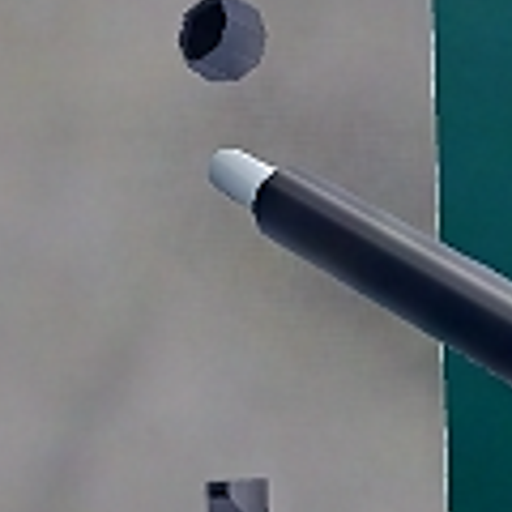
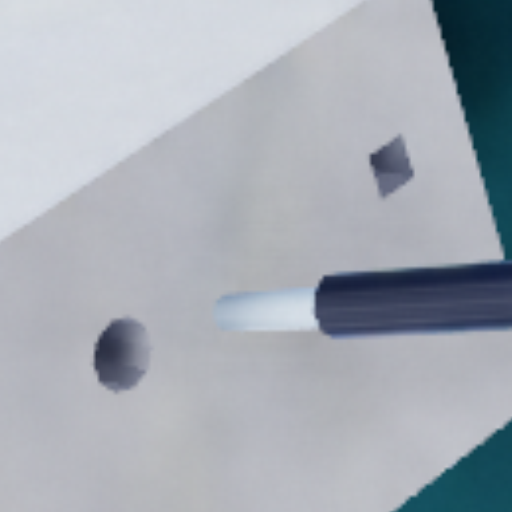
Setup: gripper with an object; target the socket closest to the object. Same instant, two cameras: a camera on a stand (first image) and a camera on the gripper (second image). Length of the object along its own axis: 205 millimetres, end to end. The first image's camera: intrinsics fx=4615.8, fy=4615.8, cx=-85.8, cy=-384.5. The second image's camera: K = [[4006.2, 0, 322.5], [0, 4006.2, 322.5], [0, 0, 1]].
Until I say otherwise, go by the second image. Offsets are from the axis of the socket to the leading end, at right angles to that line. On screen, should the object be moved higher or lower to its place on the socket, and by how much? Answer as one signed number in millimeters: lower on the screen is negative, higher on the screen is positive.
-3.9 mm
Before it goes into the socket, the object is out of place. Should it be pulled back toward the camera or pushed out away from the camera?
Pulled back
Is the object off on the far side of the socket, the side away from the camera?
Yes
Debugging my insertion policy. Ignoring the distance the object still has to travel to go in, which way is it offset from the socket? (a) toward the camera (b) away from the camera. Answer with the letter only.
b
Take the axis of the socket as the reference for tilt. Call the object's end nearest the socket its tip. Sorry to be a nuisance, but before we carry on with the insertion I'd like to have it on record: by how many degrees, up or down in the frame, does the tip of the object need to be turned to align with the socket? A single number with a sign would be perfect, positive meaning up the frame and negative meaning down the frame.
+10°
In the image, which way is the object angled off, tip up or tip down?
Tip down
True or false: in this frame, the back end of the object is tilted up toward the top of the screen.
True
